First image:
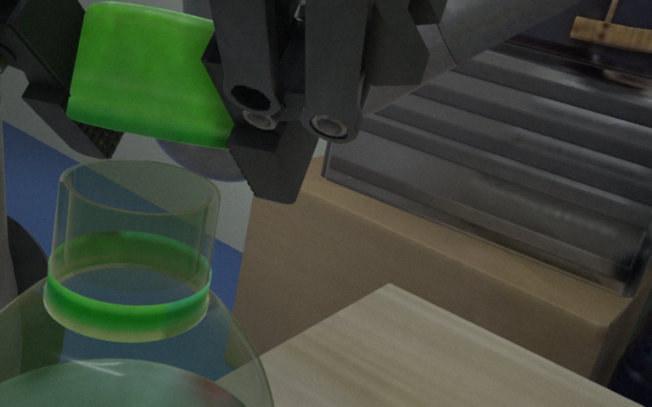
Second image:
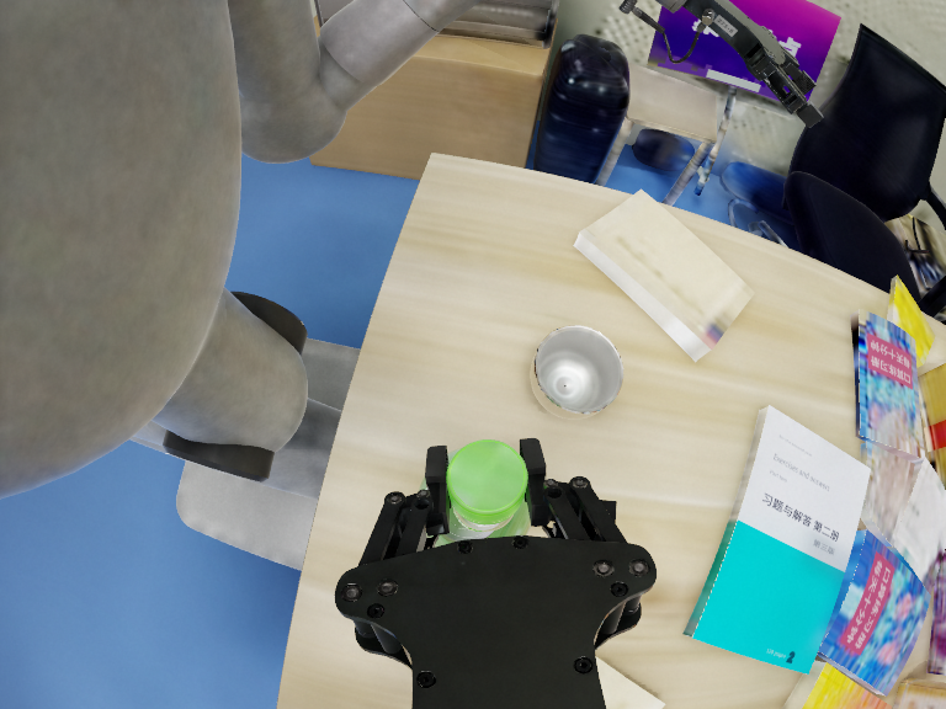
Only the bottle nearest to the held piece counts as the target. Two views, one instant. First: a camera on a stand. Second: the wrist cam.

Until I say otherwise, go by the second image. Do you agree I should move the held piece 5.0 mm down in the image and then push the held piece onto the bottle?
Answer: Not yet. Tilt the held piece's tail end 5° right and 13° down in the image, pivoting on its leading end. Then make that move, and guide it straight on.
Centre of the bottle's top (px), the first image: (143, 185)
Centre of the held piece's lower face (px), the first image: (164, 133)
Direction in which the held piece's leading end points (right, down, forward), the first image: [-0.19, 0.97, 0.11]
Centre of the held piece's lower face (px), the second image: (486, 488)
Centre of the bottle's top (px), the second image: (486, 501)
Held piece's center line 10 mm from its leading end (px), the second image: (486, 481)
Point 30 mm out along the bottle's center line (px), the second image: (493, 498)
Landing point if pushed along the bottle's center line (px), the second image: (485, 489)
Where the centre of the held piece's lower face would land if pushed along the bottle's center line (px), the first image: (159, 177)
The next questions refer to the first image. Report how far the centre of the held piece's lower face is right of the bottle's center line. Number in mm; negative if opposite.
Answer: 2.4
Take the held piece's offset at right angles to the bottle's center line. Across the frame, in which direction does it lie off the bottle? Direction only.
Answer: right
